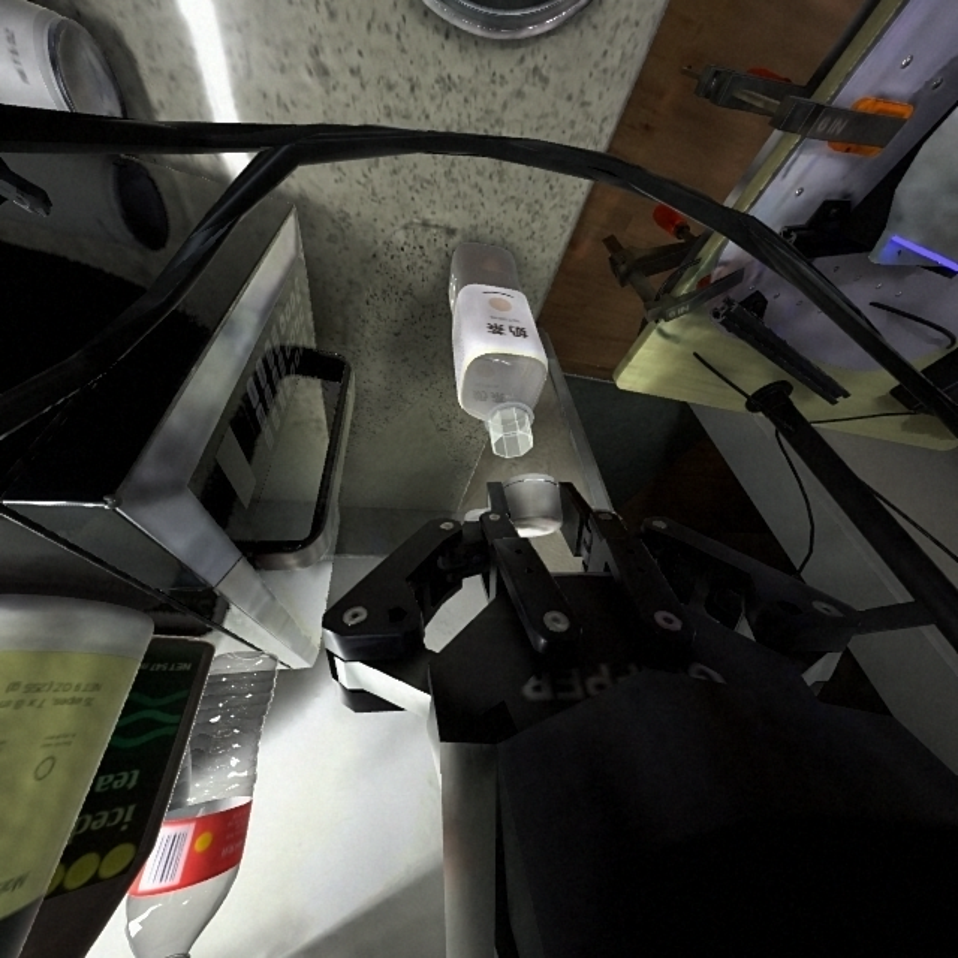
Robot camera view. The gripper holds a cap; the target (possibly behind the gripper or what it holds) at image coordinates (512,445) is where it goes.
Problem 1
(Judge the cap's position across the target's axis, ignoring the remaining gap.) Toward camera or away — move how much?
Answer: 8.8 mm away from the camera.
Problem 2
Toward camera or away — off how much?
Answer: 8.8 mm toward the camera.
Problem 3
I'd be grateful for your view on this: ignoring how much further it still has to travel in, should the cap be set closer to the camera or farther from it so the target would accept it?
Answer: farther
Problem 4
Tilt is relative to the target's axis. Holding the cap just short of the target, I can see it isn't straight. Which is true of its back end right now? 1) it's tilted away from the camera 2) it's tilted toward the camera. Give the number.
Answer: 1
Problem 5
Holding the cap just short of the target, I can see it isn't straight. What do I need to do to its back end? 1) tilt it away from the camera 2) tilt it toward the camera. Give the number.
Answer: 2
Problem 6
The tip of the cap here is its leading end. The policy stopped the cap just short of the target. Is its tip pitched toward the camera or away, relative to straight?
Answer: Its tip is pitched toward the camera.
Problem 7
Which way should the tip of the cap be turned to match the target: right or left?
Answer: Left
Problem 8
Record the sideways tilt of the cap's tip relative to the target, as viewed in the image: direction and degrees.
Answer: Right, 6°
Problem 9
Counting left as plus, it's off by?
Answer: -4.0 mm
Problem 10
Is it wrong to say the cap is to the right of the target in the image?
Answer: No
